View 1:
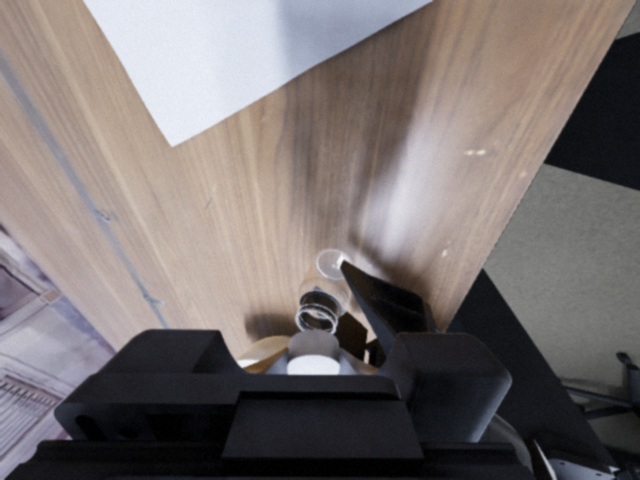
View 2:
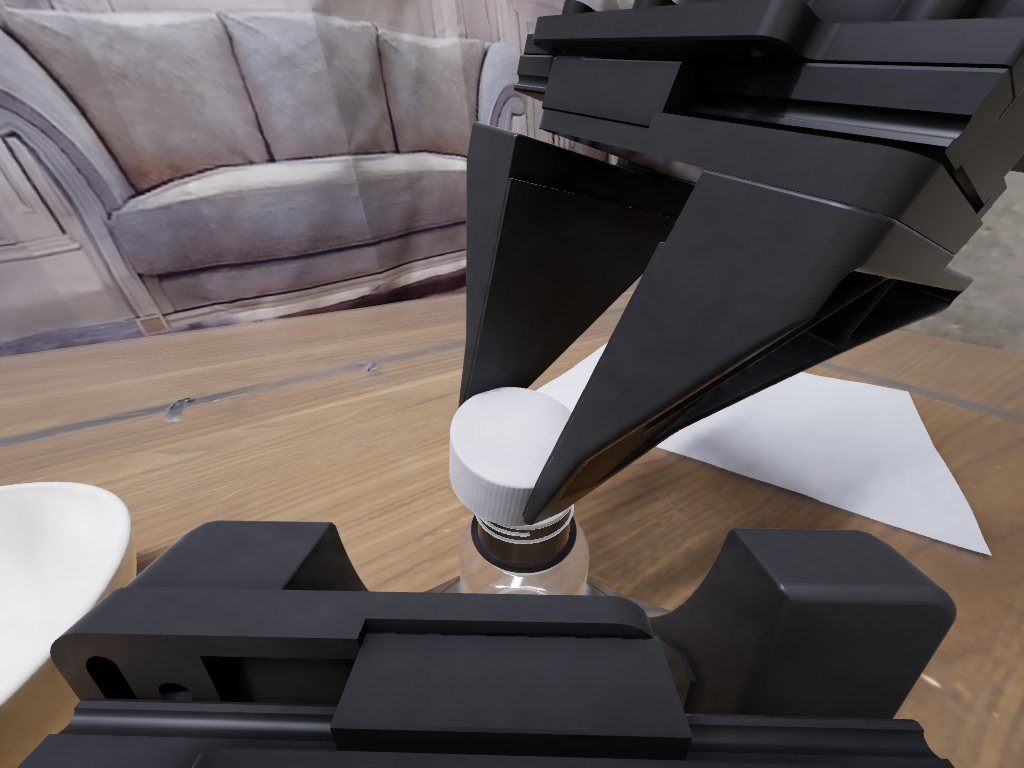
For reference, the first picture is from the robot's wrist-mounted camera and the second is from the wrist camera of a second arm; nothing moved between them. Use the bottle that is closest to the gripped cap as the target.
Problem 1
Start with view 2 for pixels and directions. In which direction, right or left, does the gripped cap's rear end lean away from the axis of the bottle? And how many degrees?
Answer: 7° right
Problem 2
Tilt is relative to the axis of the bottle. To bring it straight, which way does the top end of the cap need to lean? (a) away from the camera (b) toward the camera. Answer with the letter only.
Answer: a
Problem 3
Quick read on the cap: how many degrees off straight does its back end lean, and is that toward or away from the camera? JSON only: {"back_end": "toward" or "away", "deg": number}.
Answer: {"back_end": "toward", "deg": 13}
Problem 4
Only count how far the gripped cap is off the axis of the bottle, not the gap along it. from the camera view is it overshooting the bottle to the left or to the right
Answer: to the left
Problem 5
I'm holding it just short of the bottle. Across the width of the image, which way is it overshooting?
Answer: To the left.
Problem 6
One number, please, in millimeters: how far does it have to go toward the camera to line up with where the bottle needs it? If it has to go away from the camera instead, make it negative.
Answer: -6.3 mm
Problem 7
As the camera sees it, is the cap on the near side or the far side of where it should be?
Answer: the near side
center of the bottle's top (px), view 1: (314, 324)
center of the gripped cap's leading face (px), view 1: (314, 344)
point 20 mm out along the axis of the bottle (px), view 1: (307, 349)
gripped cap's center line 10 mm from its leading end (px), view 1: (314, 357)
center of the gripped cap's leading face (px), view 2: (511, 473)
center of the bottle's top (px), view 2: (524, 487)
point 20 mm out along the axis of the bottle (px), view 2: (524, 436)
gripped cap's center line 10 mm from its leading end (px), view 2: (514, 451)
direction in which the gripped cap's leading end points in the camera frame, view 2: [-0.11, 0.77, 0.63]
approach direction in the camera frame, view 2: [0.01, 0.90, 0.44]
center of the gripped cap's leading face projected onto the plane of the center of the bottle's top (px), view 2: (511, 501)
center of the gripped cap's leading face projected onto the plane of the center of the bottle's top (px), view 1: (318, 331)
